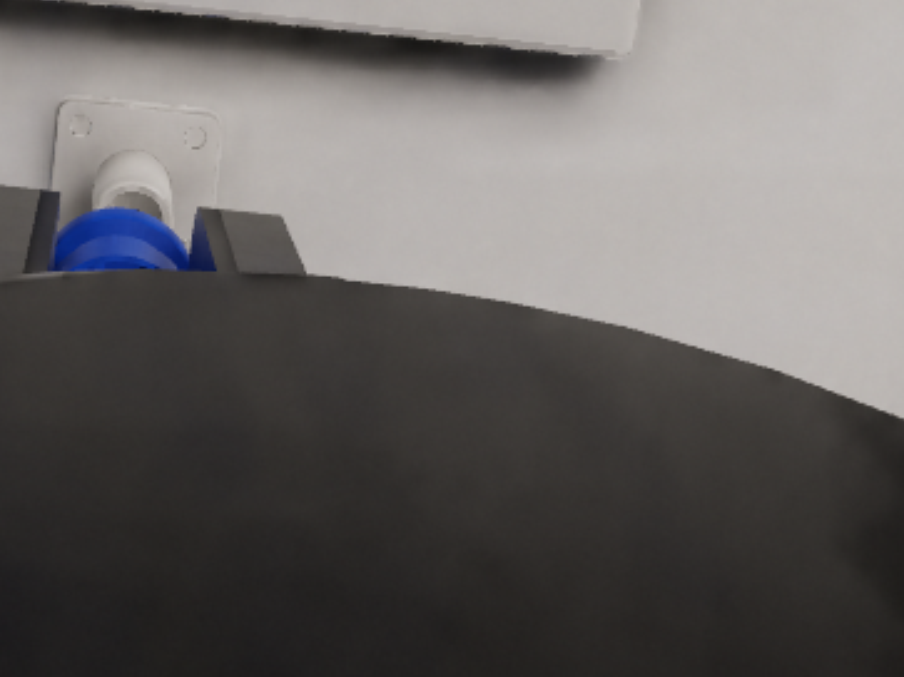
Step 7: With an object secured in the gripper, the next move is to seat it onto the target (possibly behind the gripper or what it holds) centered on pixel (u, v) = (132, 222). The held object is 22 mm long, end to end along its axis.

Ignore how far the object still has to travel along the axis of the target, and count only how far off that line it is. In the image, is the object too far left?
Yes
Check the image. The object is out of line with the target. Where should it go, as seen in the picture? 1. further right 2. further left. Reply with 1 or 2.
1
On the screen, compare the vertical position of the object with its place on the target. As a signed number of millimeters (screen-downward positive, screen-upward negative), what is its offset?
-2.8 mm
